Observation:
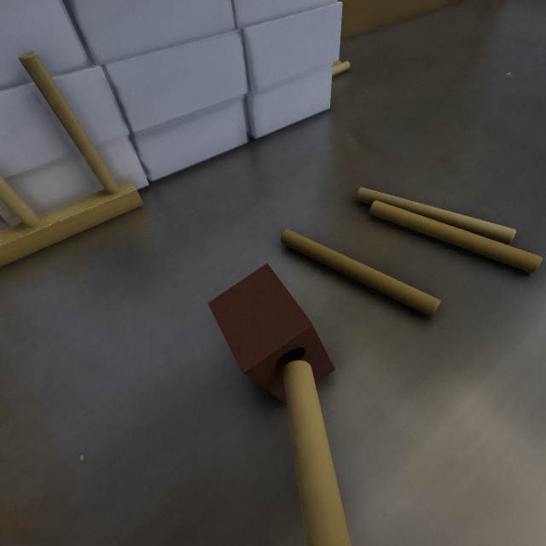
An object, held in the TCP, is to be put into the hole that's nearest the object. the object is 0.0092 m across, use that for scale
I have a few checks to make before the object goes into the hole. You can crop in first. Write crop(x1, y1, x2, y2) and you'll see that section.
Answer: crop(210, 290, 410, 490)
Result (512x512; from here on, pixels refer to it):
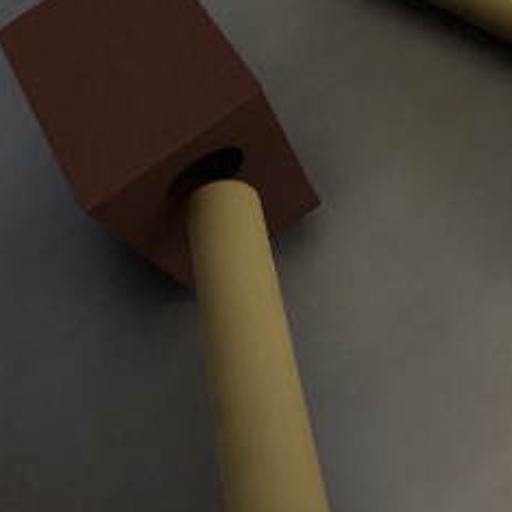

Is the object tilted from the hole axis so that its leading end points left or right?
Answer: Right

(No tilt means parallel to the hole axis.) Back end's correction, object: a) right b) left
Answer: a

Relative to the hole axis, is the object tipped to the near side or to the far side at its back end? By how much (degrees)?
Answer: Near side, 15°

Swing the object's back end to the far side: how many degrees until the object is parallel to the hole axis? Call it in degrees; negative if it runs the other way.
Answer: 15

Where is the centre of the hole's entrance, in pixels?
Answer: (204, 178)

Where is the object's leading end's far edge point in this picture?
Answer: (230, 219)

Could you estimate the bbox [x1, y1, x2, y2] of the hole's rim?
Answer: [164, 147, 243, 207]

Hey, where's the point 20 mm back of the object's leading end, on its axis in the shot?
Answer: (251, 366)

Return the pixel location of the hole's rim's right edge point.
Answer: (243, 152)

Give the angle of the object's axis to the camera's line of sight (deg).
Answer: 56°

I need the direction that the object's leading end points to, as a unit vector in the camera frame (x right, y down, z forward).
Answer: [-0.10, -0.62, 0.78]

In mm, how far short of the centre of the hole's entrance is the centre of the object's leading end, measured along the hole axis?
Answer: 3.6 mm

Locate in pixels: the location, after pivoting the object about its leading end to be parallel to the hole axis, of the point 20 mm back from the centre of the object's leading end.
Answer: (317, 353)

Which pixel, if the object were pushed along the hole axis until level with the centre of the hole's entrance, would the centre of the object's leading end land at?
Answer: (206, 176)
